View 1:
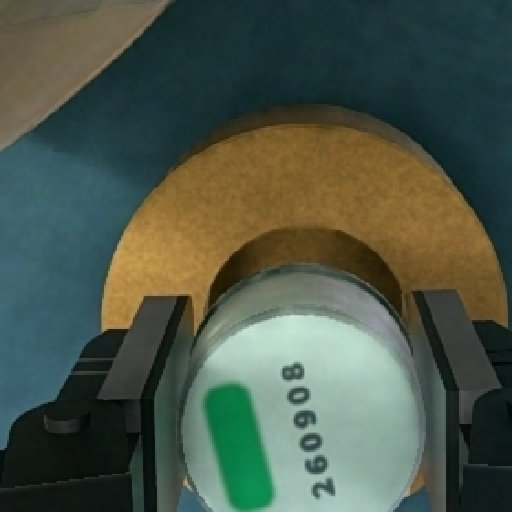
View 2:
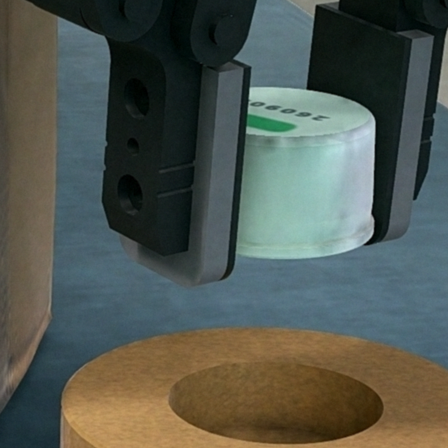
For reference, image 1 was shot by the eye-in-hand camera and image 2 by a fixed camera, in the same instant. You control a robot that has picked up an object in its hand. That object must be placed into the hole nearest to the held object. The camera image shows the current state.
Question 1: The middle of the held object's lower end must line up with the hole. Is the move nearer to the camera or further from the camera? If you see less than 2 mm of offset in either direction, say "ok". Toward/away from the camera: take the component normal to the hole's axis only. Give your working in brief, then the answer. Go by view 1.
View 1: leading end at (301, 375), hole at (305, 326)
View 2: leading end at (272, 228), hole at (275, 401)
Let g be the gap along the axis, d the offset away from view 1's camera, and s the offset to the right in view 1
s ≈ -0.4 mm
In view 1 it looks 6.9 mm out along the axis: 0.32 g + 0.95 d = 6.9
In view 2 it looks 28.8 mm out along the axis: 0.93 g - 0.29 d + 0.24 s = 28.8
Solving: g = 30.2 mm, d = -2.9 mm
=> further
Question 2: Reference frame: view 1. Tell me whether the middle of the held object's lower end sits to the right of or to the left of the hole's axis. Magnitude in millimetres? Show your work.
Leading end at (301, 375), hole at (305, 326)
Gap along the axis ≈ 30.3 mm
Pushed straight in, it lands at (303, 311)
Its miss has a component of 2.0 px to the left
Scale that way ≈ 5.62 px/mm
Offset = 2.0 / 5.62 = 0.4 mm
=> left, 0.4 mm
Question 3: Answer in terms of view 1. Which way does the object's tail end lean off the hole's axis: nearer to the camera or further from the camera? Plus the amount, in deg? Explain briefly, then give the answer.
If it were straight, the object would be seen about 21° from end-on
It's seen about 20° from end-on
Its tail end leans 21 - 20 = 1° nearer to the camera, so its leading end points further from the camera
=> nearer, 1°
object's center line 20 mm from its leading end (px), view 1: (300, 432)
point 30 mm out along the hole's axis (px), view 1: (303, 393)
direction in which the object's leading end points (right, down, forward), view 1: [-0.01, -0.04, 1.00]
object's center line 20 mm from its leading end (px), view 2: (277, 112)
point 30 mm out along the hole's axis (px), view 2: (284, 234)
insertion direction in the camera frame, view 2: [-0.05, 0.94, 0.34]
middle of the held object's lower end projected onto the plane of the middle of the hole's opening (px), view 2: (263, 396)
